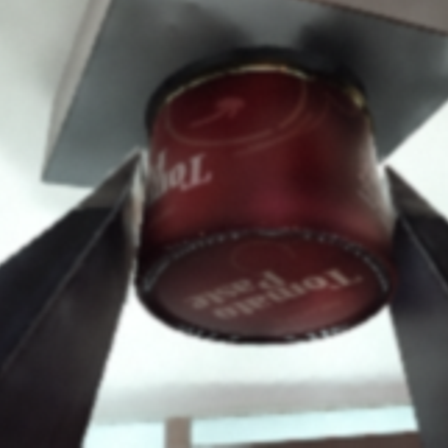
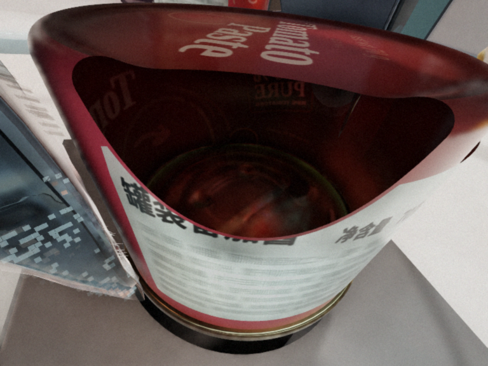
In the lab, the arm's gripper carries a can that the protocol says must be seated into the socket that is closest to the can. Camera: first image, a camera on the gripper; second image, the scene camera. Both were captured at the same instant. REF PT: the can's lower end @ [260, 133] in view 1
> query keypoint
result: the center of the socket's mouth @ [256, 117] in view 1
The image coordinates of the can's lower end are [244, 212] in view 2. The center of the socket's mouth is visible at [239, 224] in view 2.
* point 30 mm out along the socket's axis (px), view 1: [270, 236]
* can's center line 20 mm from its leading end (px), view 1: [263, 208]
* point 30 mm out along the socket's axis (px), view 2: [272, 123]
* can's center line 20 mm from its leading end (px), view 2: [253, 145]
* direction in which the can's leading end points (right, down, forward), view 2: [-0.09, 0.74, 0.67]
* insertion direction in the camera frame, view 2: [-0.20, 0.71, 0.67]
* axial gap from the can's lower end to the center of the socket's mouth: 4.6 mm
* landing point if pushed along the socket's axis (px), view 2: [240, 223]
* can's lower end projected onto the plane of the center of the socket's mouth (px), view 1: [258, 117]

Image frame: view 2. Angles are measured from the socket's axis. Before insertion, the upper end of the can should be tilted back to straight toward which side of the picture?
Right

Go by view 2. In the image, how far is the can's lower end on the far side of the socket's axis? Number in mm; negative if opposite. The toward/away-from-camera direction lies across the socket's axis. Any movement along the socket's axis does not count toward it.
+0.4
